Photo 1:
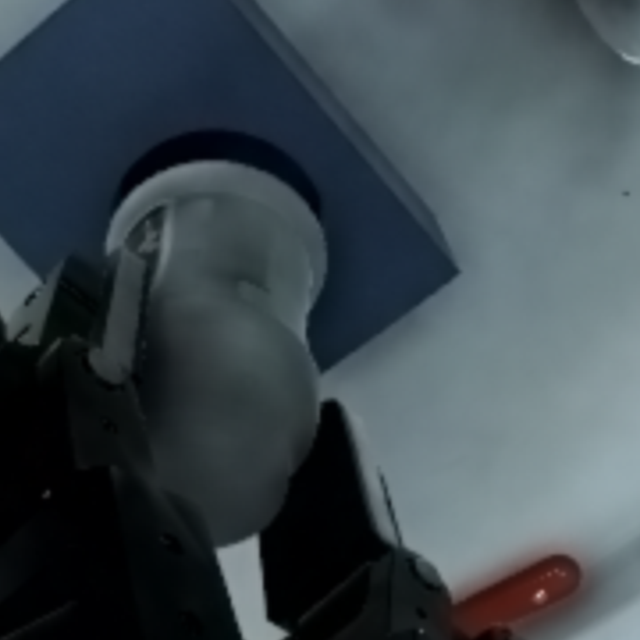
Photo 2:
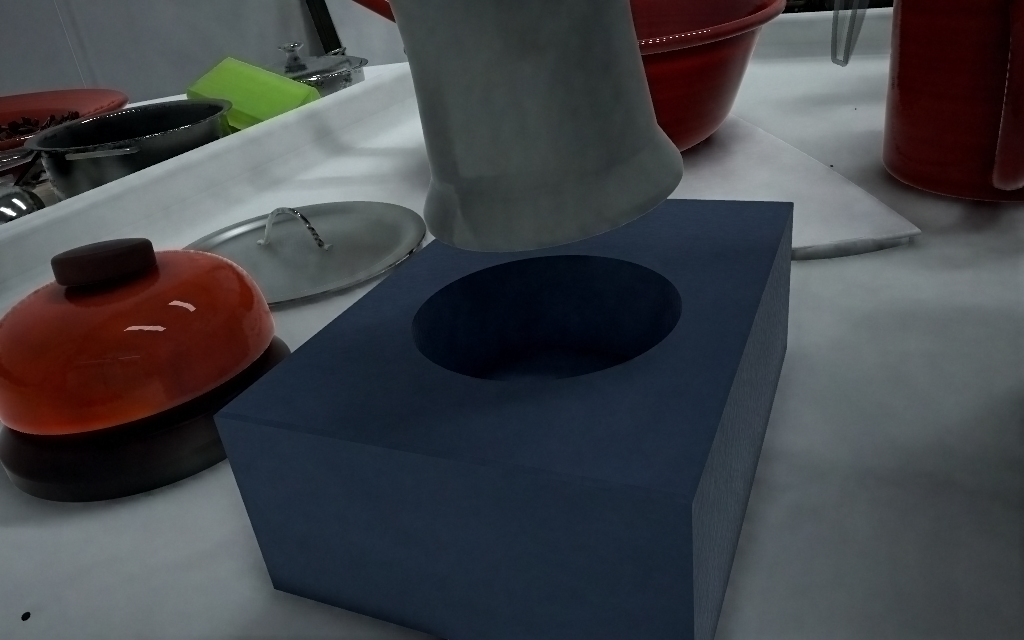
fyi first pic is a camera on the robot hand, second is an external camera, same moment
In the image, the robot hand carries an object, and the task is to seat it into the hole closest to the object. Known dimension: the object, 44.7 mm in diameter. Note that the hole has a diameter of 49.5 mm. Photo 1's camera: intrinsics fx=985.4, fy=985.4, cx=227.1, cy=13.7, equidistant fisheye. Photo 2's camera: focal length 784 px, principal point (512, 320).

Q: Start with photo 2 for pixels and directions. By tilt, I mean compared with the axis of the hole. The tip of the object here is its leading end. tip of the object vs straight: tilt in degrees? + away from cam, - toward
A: +2°

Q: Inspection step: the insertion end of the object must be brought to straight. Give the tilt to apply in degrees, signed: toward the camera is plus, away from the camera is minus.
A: 2°

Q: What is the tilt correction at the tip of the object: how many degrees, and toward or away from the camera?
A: 2° toward the camera

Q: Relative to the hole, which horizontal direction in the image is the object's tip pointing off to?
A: Right

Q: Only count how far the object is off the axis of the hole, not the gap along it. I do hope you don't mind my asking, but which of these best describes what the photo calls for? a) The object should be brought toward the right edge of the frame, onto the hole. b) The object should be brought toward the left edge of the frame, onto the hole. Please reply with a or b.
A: b

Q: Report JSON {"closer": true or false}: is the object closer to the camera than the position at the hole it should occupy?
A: {"closer": false}

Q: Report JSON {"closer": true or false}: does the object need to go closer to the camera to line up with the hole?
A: {"closer": true}
